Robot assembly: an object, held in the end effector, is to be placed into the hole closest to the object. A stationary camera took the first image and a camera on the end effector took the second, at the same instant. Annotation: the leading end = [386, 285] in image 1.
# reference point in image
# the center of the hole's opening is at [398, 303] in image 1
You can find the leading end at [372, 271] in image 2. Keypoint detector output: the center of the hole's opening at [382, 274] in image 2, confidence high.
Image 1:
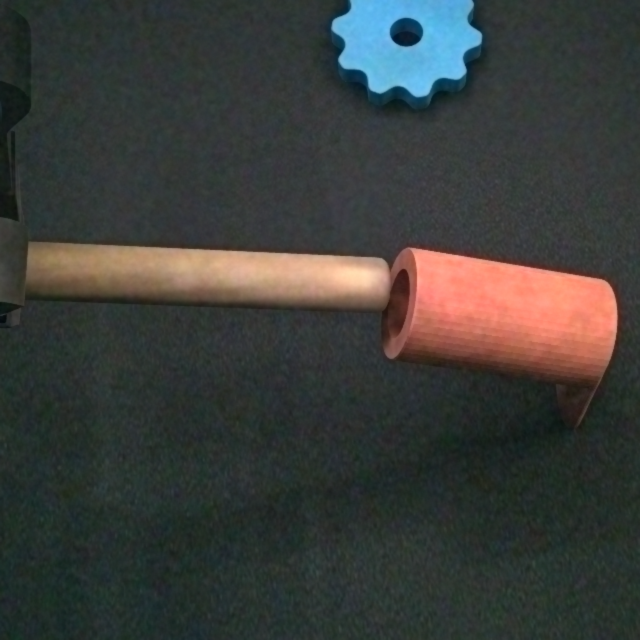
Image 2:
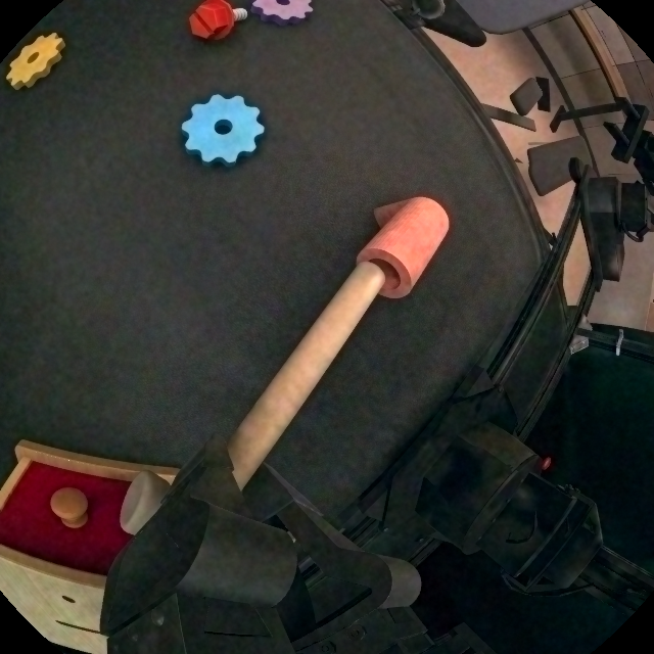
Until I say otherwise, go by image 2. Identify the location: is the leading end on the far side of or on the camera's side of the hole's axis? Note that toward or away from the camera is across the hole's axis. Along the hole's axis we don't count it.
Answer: Camera's side
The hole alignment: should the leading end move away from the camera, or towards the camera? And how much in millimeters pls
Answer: Away, 1.6 mm
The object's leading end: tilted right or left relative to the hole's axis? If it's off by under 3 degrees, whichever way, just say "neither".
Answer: Left
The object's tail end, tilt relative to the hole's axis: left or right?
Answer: Right
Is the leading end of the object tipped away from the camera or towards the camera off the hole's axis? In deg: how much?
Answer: Towards, 5.8 degrees
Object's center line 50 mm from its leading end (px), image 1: [210, 280]
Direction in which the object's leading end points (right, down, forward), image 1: [0.98, 0.02, 0.22]
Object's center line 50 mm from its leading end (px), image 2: [316, 353]
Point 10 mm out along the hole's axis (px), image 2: [373, 286]
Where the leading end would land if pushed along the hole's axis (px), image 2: [376, 266]
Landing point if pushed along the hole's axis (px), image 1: [398, 287]
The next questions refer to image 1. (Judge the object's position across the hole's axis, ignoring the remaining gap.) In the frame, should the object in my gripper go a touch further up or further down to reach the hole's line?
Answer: down
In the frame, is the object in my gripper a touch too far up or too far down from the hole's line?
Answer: up
